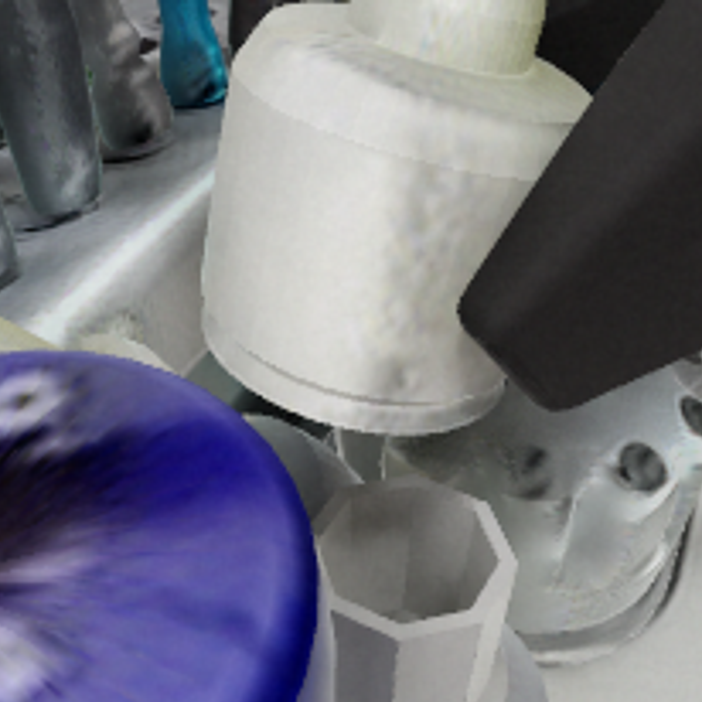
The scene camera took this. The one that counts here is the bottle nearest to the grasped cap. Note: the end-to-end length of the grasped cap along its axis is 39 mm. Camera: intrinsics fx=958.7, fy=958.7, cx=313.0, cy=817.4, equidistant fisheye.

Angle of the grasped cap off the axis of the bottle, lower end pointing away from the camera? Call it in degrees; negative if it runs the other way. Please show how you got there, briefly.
If it were straight, the grasped cap would be seen about 53° from end-on
It's seen about 58° from end-on
Its top leans 58 - 53 = 5° away from the camera, so its lower end points towards the camera
Answer: -5
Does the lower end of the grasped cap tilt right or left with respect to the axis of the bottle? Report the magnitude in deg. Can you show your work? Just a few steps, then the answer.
Lower end at (359, 332)
20 mm back along its center line: (435, 76)
If it were straight, that would be at (363, 73)
The difference has a component of 71.5 px right
At about 17.53 px/mm, that's 71.5 / 17.53 = 4.1 mm
Its top leans asin(4.1 / 20) = 12° that way, so its lower end points left
Answer: 12° left
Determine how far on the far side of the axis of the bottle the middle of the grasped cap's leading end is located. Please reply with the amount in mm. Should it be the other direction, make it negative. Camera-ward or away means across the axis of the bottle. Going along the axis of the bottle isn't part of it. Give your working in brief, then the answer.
Lower end at (359, 332), bottle at (409, 551)
Gap along the axis ≈ 19.3 mm
Pushed straight on, it lands at (354, 513)
Its miss has a component of 34.0 px away from the camera
Scale that way ≈ 8.83 px/mm
Offset = 34.0 / 8.83 = 3.9 mm
Answer: 3.9
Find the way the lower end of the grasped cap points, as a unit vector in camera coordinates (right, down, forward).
[-0.19, 0.45, 0.87]
